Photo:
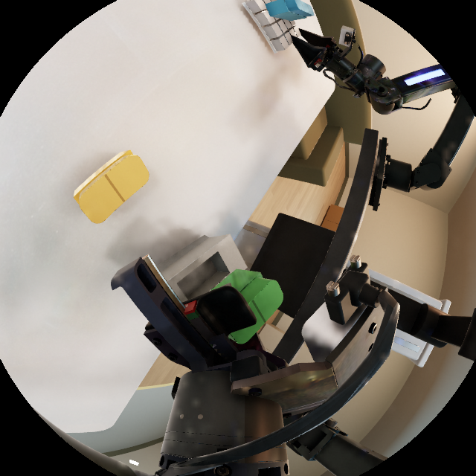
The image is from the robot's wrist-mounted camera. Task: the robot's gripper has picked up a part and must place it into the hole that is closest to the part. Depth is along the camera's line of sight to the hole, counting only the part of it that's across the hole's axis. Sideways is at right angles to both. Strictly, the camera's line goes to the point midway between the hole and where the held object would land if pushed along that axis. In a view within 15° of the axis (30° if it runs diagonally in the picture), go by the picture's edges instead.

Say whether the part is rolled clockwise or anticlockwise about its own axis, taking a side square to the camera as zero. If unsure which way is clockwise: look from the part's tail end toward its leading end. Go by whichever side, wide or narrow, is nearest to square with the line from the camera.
clockwise
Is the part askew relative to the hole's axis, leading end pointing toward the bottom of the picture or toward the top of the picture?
up
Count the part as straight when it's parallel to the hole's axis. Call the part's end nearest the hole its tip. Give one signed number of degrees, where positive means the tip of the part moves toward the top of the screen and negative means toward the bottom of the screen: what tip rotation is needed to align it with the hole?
-3
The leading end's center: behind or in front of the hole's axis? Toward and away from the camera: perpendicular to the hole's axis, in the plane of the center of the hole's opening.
behind
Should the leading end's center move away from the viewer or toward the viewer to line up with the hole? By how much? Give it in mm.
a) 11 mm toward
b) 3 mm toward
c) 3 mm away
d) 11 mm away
a
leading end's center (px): [222, 297]
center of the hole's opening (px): [205, 277]
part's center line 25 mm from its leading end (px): [236, 303]
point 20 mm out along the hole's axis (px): [214, 279]
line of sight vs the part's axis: 34 degrees
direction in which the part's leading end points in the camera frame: [-0.58, 0.05, 0.81]
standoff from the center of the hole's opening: 26 mm
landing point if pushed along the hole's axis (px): [210, 293]
